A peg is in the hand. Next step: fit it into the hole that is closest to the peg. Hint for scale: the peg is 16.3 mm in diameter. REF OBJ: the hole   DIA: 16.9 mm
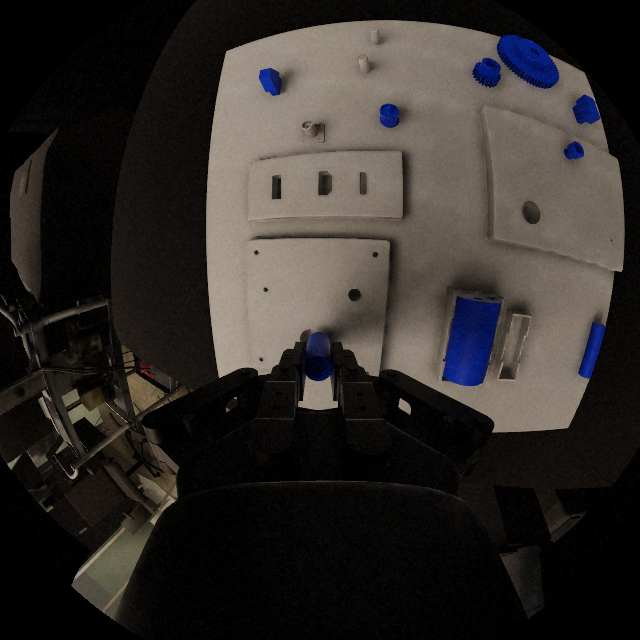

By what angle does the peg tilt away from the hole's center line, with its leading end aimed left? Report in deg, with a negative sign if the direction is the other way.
15.1
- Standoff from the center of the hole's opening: 2.9 mm
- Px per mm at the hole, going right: 1.2
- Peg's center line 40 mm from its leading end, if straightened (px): [301, 364]
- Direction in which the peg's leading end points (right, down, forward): [0.00, -0.24, 0.97]

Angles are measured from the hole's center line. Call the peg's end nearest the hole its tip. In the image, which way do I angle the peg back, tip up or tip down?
Tip up
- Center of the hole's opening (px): [310, 340]
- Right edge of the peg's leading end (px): [329, 341]

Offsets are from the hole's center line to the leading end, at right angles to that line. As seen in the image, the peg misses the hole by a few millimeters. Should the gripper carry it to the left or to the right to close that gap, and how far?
To the left, 7.2 mm

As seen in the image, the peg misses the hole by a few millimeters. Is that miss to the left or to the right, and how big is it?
To the right, 7.2 mm
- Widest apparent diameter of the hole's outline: 22 px
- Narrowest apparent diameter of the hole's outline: 20 px
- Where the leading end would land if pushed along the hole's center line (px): [319, 340]
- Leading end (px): [318, 341]
